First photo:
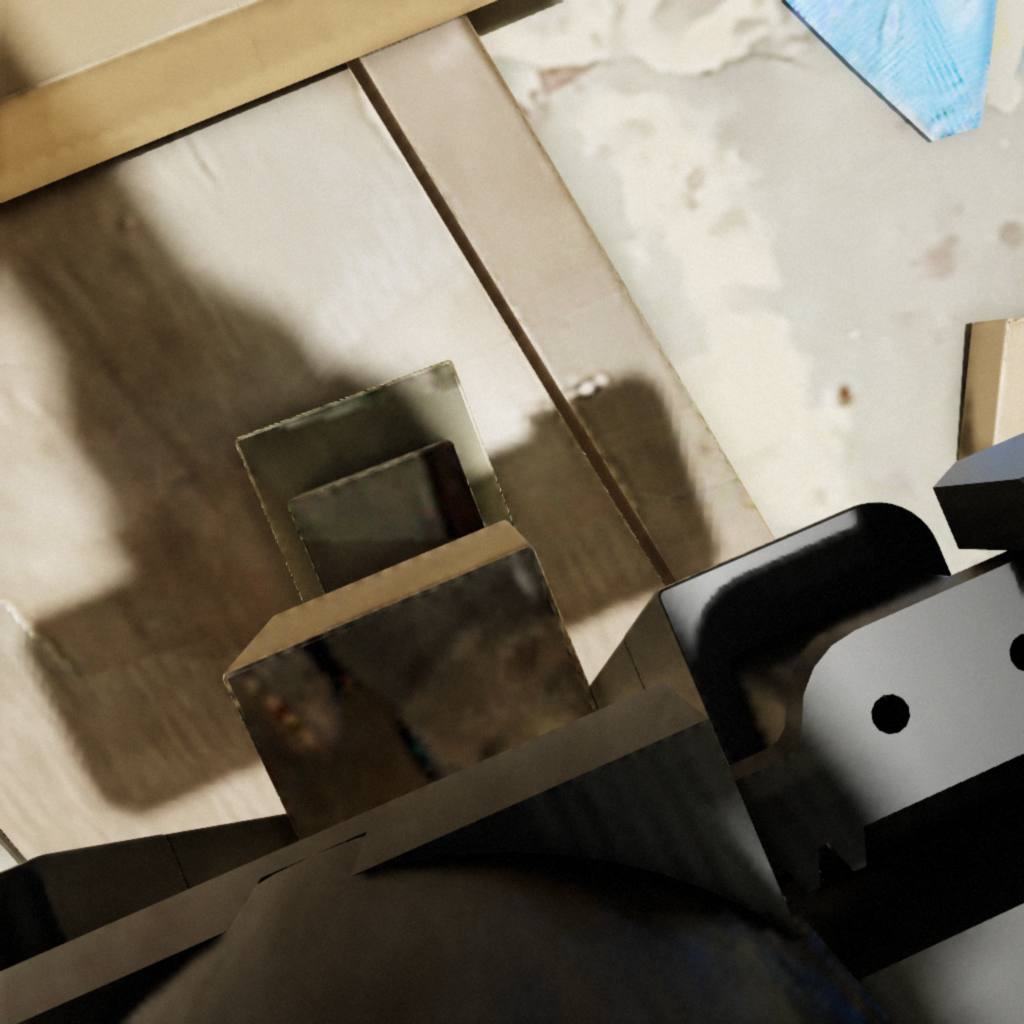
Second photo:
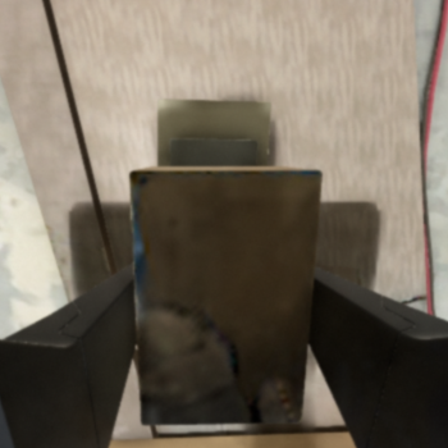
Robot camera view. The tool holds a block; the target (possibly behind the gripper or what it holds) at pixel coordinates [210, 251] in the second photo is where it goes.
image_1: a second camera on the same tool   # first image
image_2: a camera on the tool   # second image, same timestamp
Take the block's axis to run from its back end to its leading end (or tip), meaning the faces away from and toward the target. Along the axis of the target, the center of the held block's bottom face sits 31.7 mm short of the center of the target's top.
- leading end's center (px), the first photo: (465, 739)
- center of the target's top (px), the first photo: (452, 677)
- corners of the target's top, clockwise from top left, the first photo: (282, 500), (453, 436), (605, 836), (451, 902)
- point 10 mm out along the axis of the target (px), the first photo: (454, 691)
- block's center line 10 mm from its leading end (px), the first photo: (467, 760)
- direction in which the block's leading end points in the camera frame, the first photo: [-0.11, -0.10, 0.99]
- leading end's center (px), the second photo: (214, 265)
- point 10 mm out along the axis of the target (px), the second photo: (211, 256)
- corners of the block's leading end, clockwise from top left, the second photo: (148, 166), (282, 166), (272, 351), (154, 353)
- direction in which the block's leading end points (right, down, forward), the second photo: [-0.02, -0.21, 0.98]
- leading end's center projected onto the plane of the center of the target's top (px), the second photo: (210, 245)
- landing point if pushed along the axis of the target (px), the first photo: (457, 687)
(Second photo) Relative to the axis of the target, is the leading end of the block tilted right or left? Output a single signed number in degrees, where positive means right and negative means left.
0
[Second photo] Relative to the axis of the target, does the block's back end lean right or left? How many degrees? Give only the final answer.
0°
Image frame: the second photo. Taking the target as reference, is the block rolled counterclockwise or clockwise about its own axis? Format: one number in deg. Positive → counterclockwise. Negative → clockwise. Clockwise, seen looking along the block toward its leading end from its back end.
+1
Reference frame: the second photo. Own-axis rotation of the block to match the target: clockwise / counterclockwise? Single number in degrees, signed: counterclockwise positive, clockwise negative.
-1
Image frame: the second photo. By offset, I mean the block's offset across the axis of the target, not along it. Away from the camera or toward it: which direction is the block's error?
Toward the camera.
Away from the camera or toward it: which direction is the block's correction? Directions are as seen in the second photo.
Away from the camera.
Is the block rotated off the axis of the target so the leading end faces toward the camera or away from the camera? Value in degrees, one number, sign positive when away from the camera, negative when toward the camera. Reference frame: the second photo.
-1
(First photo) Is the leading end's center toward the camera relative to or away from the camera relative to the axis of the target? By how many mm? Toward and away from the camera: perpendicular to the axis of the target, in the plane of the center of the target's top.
2.9 mm away
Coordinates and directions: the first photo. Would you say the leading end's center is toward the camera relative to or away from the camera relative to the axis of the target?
away
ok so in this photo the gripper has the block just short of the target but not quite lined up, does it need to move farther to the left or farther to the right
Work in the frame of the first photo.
farther to the left
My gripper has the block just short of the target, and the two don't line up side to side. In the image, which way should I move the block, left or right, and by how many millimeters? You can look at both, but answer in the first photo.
Left, 0.9 mm
